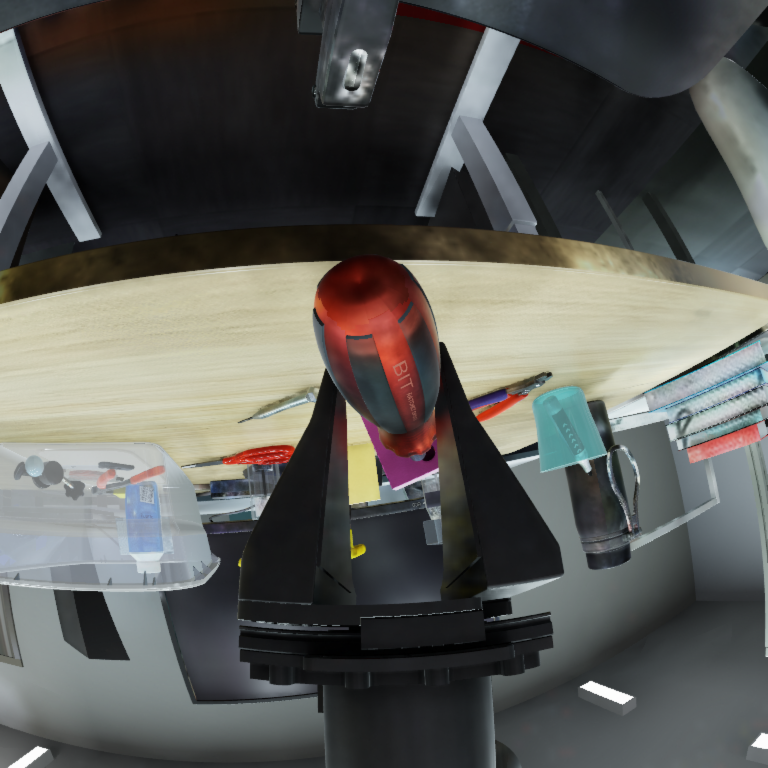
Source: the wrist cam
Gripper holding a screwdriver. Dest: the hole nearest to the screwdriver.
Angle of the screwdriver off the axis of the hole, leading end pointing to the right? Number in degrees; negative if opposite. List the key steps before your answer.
Leading end at (417, 452)
50 mm back along its center line: (409, 428)
If it were straight, that would be at (409, 438)
The difference has a component of 0.4 px to the left
At about 2.16 px/mm, that's 0.4 / 2.16 = 0.2 mm
Its back end leans asin(0.2 / 50) = 0° that way
Answer: 0

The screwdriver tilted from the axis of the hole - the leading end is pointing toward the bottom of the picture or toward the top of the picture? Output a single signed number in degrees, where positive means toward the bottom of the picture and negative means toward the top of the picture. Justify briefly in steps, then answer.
Leading end at (417, 452)
50 mm back along its center line: (409, 428)
If it were straight, that would be at (409, 438)
The difference has a component of 9.8 px toward the top of the picture
At about 2.12 px/mm, that's 9.8 / 2.12 = 4.6 mm
Its back end leans asin(4.6 / 50) = 5° that way, so its leading end points toward the bottom of the picture
Answer: 5

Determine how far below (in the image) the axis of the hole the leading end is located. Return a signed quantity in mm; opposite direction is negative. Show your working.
Leading end at (417, 452), hole at (426, 452)
Gap along the axis ≈ 14.6 mm
Pushed straight in, it lands at (418, 455)
Its miss has a component of 3.3 px toward the bottom of the picture
Scale that way ≈ 1.59 px/mm
Offset = 3.3 / 1.59 = 2.1 mm
Answer: 2.1

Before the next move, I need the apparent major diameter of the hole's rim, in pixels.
18

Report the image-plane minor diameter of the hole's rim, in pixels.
18

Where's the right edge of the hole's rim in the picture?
(435, 452)

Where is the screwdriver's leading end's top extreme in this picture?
(417, 444)

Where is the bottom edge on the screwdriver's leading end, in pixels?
(417, 461)

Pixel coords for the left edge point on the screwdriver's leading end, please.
(408, 453)

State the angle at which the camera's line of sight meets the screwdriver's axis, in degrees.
14

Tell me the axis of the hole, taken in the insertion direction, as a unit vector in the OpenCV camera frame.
[0.15, 0.30, 0.94]

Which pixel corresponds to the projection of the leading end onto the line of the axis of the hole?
(425, 449)
